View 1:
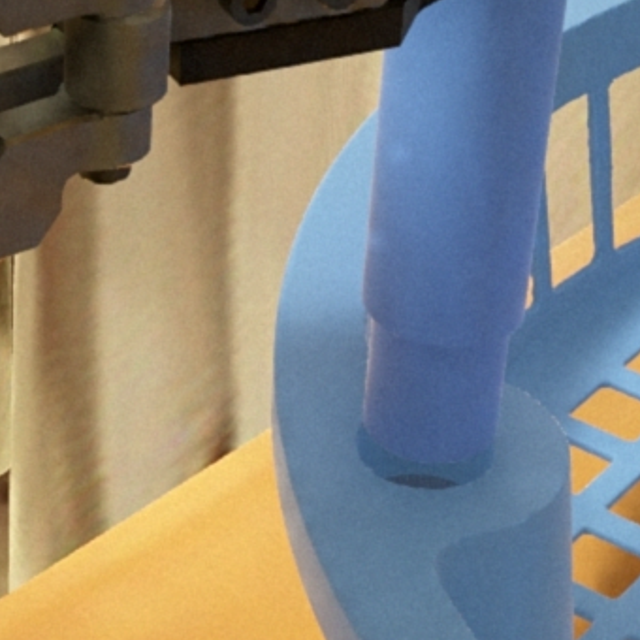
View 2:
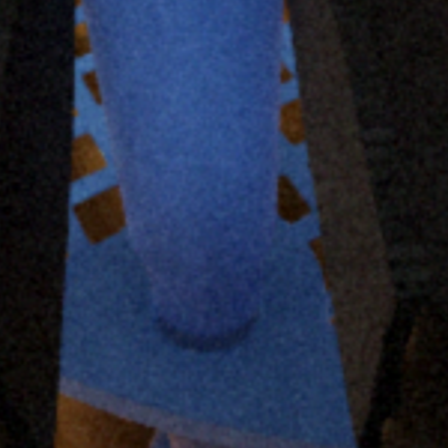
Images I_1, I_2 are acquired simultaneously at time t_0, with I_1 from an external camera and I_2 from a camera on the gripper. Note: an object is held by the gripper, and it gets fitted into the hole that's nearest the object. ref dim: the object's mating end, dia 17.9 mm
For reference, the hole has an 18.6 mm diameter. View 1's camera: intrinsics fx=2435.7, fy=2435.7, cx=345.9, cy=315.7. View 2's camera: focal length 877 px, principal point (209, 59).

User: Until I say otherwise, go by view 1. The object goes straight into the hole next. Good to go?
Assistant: Yes. It's lined up and straight, so slide it straight in.
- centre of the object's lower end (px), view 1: (429, 427)
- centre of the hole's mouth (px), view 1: (425, 445)
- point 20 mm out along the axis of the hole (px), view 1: (435, 321)
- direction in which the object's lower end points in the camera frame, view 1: [-0.07, 0.83, 0.55]
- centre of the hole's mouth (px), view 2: (206, 296)
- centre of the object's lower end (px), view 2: (207, 286)
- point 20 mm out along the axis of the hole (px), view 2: (200, 234)
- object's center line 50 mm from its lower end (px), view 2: (190, 83)
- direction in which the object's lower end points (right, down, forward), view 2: [0.04, 0.67, 0.74]
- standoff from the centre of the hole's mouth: 3.1 mm
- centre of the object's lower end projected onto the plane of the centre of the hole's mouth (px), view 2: (208, 295)
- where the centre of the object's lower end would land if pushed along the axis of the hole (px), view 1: (427, 446)
